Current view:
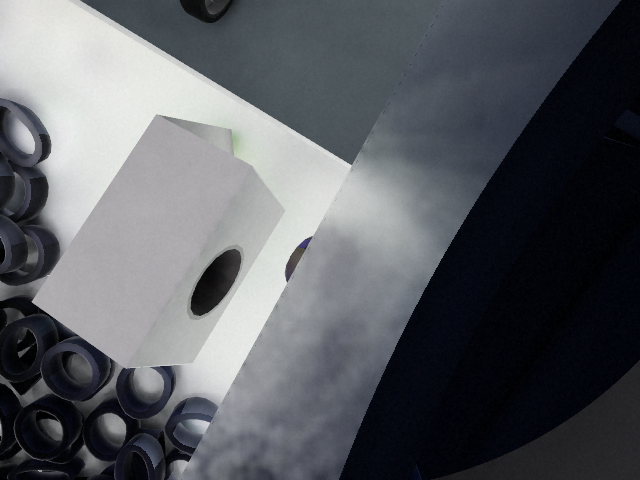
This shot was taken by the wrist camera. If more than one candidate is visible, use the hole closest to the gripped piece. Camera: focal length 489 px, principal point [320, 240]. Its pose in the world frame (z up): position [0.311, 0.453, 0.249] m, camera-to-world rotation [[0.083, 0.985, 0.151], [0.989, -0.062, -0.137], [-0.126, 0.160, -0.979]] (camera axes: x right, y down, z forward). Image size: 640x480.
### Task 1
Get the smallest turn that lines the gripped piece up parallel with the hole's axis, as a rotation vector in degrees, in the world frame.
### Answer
[-6, 4, 0]
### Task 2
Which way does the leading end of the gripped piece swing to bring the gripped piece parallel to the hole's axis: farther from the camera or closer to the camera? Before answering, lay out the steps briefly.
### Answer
If it were straight, the gripped piece would be seen about 76° from end-on
It's seen about 69° from end-on
Its rear end leans 76 - 69 = 7° closer to the camera, so its leading end points farther from the camera
Answer: Closer
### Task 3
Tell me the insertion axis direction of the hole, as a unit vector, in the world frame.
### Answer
[-0.50, -0.84, -0.20]
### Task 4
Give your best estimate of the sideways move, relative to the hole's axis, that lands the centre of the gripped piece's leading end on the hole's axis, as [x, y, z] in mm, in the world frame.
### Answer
[17.2, -12.7, 10.3]
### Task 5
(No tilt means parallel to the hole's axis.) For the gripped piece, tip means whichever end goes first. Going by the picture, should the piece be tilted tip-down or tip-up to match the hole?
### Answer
tip-down
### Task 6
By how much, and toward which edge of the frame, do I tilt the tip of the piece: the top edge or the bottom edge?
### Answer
3° toward the bottom edge
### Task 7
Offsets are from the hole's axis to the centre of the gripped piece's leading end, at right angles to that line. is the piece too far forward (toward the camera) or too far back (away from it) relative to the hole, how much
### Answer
too far back, 3.2 mm
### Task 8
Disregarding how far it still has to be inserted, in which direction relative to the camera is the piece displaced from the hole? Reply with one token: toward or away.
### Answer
away
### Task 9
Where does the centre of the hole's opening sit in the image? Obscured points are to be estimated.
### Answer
[217, 282]
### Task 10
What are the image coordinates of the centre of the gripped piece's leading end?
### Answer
[301, 258]
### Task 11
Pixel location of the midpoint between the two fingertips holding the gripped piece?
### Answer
[335, 274]
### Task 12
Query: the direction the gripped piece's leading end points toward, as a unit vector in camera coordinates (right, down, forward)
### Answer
[-0.80, -0.48, 0.35]
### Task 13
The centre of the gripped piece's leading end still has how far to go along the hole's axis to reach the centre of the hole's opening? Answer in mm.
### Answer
21.8 mm
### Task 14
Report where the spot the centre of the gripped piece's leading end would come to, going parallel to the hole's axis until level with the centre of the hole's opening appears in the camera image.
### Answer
[253, 230]
